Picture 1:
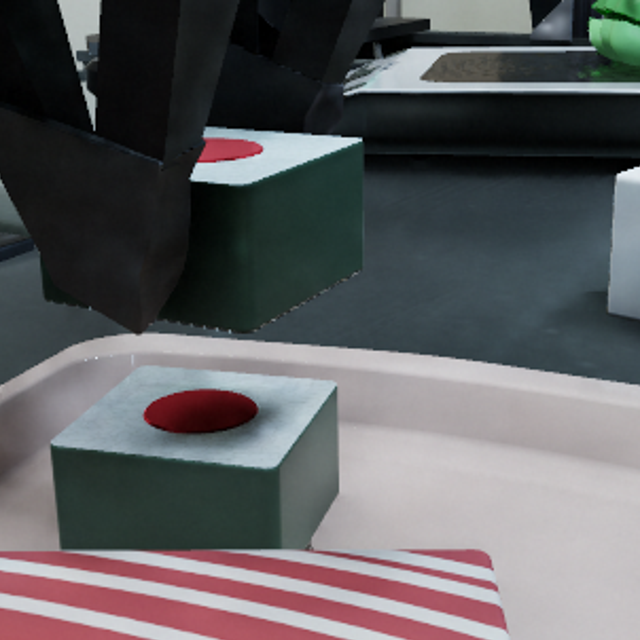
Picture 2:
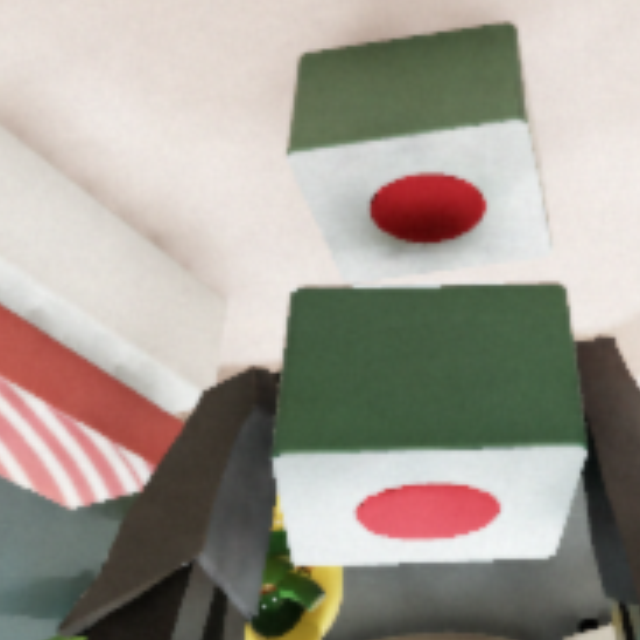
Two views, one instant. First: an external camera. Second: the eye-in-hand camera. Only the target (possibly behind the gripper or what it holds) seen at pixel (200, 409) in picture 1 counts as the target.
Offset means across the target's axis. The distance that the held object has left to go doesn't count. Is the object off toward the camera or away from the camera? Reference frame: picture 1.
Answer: toward the camera
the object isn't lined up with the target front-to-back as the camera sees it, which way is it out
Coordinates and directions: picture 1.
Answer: forward, toward the camera
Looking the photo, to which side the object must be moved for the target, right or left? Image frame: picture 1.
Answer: Left
